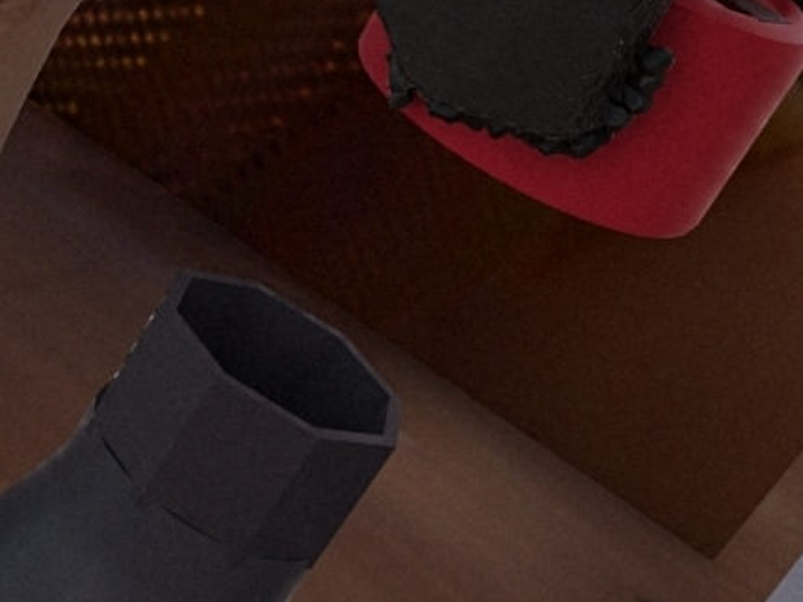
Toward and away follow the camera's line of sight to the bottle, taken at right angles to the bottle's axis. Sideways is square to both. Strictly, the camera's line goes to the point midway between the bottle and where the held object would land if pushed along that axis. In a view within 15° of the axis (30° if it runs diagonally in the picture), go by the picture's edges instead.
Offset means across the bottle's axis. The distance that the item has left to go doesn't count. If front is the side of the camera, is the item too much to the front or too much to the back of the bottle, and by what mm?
Too much to the front, 3 mm.

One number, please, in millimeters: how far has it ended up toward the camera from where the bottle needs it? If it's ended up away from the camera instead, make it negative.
+3 mm

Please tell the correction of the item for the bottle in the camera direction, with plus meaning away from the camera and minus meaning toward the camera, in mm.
+3 mm

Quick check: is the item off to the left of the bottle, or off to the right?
It's off to the right.

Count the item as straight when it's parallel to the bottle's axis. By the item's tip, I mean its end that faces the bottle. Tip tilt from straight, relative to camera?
4° away from the camera.

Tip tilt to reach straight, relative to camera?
4° toward the camera.

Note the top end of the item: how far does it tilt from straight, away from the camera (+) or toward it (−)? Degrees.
-4°

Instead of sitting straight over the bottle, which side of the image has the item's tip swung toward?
Right
